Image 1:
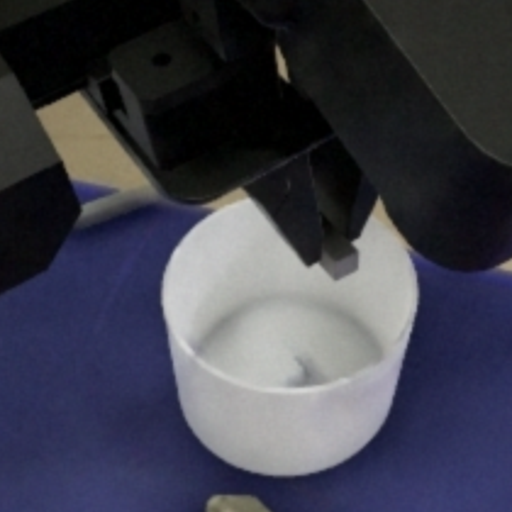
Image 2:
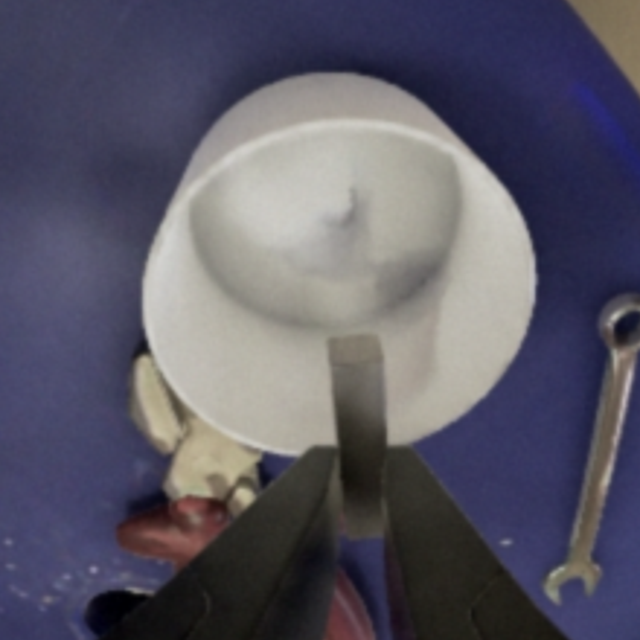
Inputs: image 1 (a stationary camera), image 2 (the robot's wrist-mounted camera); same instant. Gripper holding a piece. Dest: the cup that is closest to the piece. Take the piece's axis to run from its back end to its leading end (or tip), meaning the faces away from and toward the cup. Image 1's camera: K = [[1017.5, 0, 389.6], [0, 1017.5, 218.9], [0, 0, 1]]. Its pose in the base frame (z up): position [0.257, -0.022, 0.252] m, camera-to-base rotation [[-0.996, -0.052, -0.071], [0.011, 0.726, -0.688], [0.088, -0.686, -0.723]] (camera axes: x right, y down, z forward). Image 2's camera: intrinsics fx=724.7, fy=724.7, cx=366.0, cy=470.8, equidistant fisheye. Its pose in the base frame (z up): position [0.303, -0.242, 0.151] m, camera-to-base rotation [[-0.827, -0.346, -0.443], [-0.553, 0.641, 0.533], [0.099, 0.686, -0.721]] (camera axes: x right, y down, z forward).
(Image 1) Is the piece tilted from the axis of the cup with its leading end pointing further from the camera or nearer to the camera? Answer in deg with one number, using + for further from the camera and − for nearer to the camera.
-1
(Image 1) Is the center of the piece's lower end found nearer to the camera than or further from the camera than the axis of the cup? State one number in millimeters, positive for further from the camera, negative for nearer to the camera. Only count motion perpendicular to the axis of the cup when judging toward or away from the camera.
-4
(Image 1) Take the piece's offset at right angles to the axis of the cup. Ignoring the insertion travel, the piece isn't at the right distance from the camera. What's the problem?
It's too close to the camera.
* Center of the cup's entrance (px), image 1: (292, 283)
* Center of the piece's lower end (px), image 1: (307, 233)
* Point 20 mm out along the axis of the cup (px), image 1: (294, 231)
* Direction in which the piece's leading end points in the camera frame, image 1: [-0.08, 0.70, 0.71]
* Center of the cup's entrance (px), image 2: (342, 312)
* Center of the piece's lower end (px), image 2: (358, 429)
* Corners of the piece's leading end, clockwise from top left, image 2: (325, 335), (378, 330), (385, 505), (342, 510)
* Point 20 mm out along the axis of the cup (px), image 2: (352, 382)
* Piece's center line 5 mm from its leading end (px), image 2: (361, 451)
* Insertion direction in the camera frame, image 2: [-0.10, -0.69, 0.72]
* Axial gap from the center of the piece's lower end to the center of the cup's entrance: 24 mm
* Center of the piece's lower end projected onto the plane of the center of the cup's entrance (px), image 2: (345, 339)
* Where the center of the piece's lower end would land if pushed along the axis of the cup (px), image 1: (304, 296)
